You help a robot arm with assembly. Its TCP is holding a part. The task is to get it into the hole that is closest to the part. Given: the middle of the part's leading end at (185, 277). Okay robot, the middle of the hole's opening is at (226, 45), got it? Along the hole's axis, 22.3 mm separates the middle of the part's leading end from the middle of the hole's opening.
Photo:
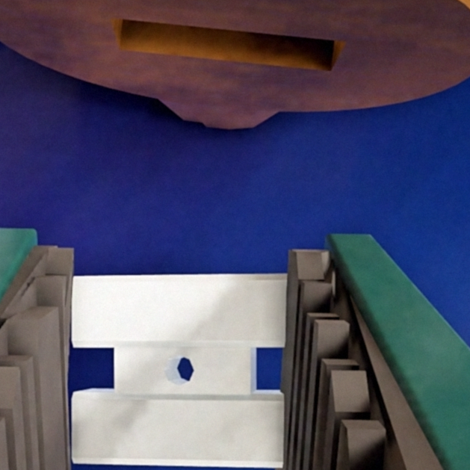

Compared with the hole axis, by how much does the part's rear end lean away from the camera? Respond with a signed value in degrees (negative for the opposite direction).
-2
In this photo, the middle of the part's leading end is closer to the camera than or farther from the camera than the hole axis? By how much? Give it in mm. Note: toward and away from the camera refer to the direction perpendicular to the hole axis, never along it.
0 mm
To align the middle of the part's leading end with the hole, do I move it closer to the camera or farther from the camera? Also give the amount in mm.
0 mm
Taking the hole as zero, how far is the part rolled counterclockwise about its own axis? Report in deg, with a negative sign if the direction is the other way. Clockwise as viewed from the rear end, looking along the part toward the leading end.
8
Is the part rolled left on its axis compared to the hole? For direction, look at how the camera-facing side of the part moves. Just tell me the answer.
Yes
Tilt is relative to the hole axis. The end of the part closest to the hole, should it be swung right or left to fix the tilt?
It should be swung right.
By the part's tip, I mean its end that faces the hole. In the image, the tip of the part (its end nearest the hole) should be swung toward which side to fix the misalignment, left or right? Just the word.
right
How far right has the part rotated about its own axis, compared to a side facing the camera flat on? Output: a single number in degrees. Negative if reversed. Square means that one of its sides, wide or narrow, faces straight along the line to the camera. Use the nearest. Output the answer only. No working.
-9
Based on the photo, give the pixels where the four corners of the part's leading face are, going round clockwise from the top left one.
(72, 276), (289, 273), (291, 279), (93, 282)
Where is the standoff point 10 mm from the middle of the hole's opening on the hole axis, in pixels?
(215, 150)
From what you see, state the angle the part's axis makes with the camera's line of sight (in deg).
86
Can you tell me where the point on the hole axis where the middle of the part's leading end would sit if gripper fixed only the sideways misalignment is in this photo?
(201, 279)
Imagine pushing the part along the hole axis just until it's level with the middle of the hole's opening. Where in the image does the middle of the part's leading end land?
(210, 44)
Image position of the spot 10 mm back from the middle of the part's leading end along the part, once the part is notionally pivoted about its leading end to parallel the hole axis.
(173, 382)
